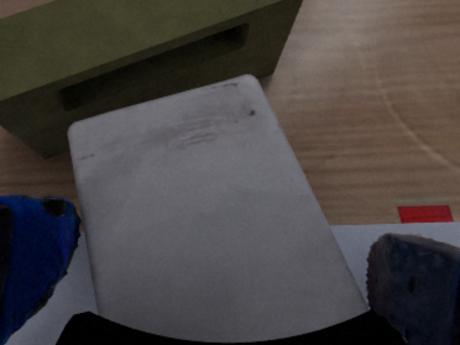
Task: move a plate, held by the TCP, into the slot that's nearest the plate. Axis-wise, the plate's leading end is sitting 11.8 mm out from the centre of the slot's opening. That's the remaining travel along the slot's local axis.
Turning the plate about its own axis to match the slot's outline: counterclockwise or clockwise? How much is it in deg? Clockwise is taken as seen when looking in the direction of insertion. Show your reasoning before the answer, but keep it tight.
Across its leading end, its midline runs from (70, 128) to (250, 79)
Matched to the slot, that would run from (72, 131) to (251, 76)
So it's rolled about 3° clockwise
Answer: Counterclockwise, 3°
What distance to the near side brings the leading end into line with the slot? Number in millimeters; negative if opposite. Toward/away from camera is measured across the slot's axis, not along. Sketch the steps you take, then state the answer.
Leading end at (163, 103), slot at (155, 68)
Gap along the axis ≈ 11.8 mm
Pushed straight in, it lands at (151, 72)
Its miss has a component of 2.9 px to the far side
Scale that way ≈ 1.28 px/mm
Offset = 2.9 / 1.28 = 2.3 mm
Answer: +2.3
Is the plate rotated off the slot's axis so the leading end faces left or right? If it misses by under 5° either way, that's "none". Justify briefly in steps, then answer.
Leading end at (163, 103)
50 mm back along its center line: (216, 268)
If it were straight, that would be at (227, 265)
The difference has a component of 10.9 px left
At about 3.78 px/mm, that's 10.9 / 3.78 = 2.9 mm
Its tail end leans asin(2.9 / 50) = 3° that way, so its leading end points right
Answer: none
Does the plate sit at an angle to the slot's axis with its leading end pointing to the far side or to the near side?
Far side
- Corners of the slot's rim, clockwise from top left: (50, 92), (250, 21), (244, 47), (66, 112)
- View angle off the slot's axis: 64°
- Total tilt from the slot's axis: 7°
